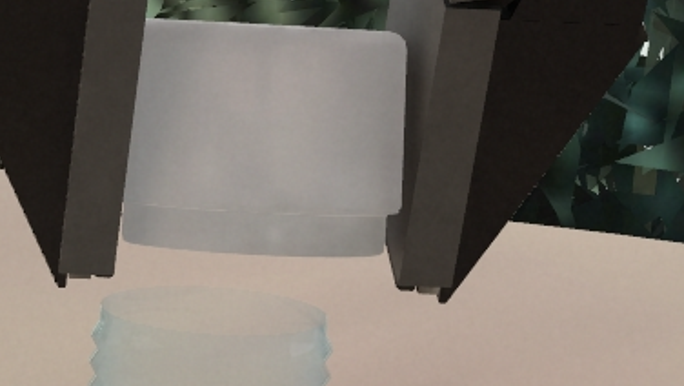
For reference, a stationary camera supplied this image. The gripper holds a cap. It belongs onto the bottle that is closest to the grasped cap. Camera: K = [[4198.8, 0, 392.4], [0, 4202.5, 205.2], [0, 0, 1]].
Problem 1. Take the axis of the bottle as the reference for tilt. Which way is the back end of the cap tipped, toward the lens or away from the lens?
Away from the lens
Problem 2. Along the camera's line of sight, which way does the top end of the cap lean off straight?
Away from the camera
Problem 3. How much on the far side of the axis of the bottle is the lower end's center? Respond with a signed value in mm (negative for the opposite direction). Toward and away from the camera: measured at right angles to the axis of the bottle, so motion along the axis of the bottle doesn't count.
0.4
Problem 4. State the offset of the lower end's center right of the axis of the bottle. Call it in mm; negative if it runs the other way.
3.9
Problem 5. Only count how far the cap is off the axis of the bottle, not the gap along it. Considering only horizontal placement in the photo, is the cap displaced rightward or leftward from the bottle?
It's displaced rightward.
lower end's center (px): [252, 247]
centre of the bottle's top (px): [212, 329]
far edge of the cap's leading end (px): [253, 239]
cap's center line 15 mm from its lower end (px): [260, 111]
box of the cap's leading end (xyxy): [121, 237, 383, 257]
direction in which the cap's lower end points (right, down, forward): [-0.05, 1.00, 0.05]
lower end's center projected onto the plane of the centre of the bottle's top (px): [247, 330]
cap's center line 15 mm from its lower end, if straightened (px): [261, 113]
